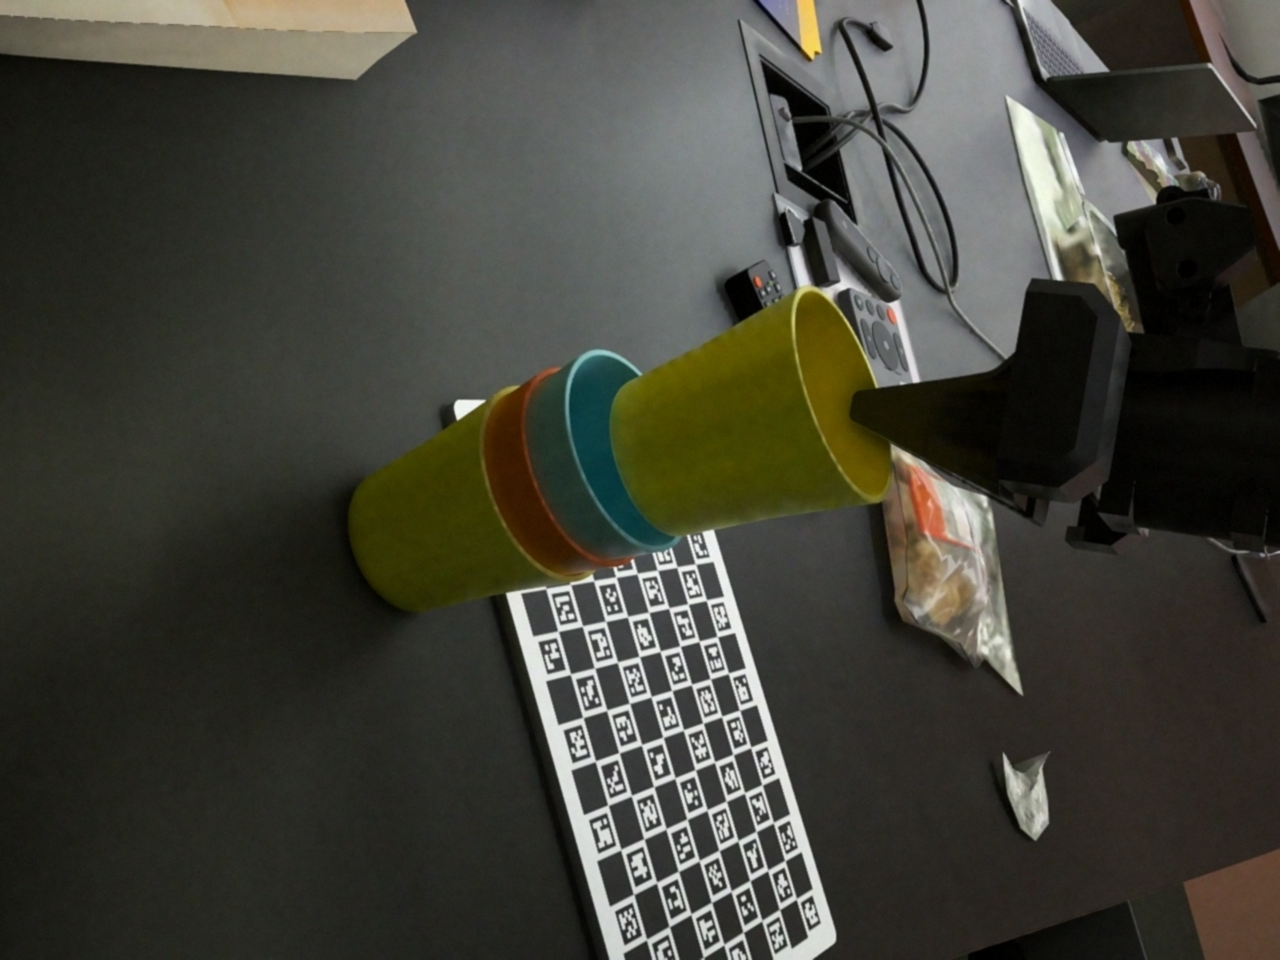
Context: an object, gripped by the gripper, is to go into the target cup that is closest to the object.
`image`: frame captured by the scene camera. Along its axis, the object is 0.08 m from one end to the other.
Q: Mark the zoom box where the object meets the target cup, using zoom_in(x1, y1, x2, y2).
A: zoom_in(440, 280, 850, 690)
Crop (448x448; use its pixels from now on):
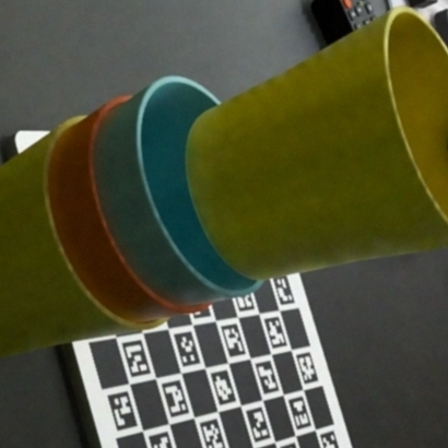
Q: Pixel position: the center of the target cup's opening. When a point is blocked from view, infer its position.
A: (208, 185)
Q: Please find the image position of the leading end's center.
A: (227, 198)
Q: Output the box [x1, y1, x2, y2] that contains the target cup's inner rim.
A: [141, 82, 270, 290]
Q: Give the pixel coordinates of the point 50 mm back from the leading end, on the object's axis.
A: (358, 153)
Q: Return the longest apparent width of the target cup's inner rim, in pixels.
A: 220 px
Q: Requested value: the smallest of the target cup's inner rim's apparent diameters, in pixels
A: 108 px
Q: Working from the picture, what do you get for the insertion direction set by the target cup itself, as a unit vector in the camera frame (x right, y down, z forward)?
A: [-0.81, 0.31, 0.50]
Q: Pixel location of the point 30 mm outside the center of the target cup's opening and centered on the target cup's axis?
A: (282, 155)
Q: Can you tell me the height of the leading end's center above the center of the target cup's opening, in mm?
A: 3 mm
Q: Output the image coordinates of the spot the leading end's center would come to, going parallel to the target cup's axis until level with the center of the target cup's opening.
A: (219, 201)
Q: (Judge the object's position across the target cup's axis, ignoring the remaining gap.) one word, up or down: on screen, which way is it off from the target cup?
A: down
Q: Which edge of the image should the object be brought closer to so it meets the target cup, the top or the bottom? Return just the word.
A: top
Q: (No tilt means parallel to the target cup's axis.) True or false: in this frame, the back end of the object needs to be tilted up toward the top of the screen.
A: True
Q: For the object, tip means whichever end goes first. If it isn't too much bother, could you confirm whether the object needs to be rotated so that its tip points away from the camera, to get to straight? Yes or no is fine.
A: Yes
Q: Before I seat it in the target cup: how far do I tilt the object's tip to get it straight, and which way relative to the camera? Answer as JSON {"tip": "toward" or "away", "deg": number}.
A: {"tip": "away", "deg": 3}
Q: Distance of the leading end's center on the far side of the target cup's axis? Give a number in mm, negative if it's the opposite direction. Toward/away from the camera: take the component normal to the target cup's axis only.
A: 3
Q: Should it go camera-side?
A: Yes.
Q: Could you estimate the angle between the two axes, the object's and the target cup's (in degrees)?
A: 4°
